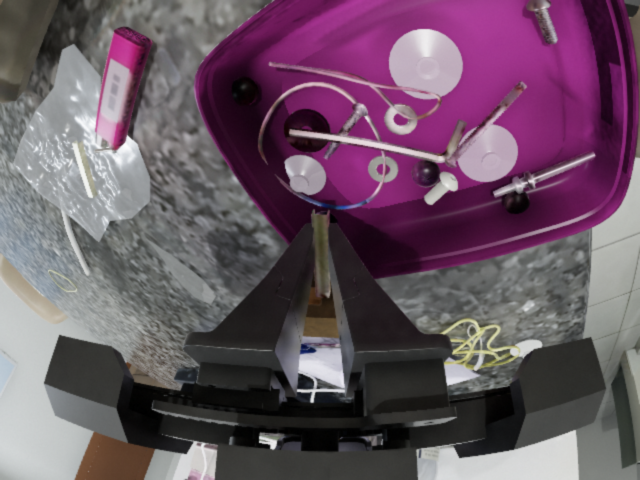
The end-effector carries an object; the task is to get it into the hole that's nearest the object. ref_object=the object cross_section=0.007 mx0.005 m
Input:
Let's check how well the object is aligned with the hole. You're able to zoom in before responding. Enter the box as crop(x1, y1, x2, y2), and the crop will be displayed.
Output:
crop(270, 240, 370, 340)
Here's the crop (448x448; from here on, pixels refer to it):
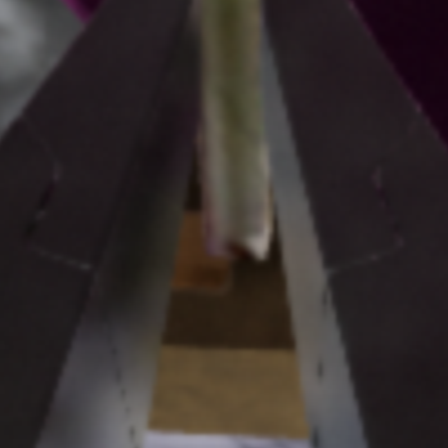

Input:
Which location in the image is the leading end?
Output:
[237, 243]

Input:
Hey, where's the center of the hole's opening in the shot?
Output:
[175, 250]

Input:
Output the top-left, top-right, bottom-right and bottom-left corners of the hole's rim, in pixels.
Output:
[128, 213], [232, 217], [225, 289], [117, 284]

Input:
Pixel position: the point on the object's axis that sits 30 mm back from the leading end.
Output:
[230, 32]

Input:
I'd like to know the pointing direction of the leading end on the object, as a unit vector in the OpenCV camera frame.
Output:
[0.03, 0.83, 0.56]

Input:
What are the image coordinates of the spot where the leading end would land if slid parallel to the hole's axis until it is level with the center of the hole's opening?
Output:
[238, 249]

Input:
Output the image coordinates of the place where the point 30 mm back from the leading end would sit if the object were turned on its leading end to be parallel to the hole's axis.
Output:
[224, 65]

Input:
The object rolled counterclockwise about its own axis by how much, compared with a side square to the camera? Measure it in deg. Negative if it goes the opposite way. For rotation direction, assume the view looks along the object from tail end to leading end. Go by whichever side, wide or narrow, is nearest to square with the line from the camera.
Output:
-12.2

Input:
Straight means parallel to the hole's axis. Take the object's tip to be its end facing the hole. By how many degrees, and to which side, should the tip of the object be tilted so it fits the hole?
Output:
2.0° to the right

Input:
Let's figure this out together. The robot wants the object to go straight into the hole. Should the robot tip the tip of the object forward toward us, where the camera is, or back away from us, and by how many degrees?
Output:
Back away from us, 9.5 degrees.

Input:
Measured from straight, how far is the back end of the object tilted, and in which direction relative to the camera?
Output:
9.5°, away from the camera

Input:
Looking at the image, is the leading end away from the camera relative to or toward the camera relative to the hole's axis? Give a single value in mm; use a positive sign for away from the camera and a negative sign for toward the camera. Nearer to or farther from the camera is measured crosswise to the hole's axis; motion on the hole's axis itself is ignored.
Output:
-0.7

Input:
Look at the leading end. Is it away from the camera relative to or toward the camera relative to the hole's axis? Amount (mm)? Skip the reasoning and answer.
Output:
toward, 0.7 mm

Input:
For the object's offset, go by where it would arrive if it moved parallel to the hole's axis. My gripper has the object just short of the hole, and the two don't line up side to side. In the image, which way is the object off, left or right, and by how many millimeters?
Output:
Right, 7.3 mm

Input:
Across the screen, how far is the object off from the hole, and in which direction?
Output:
7.3 mm to the right
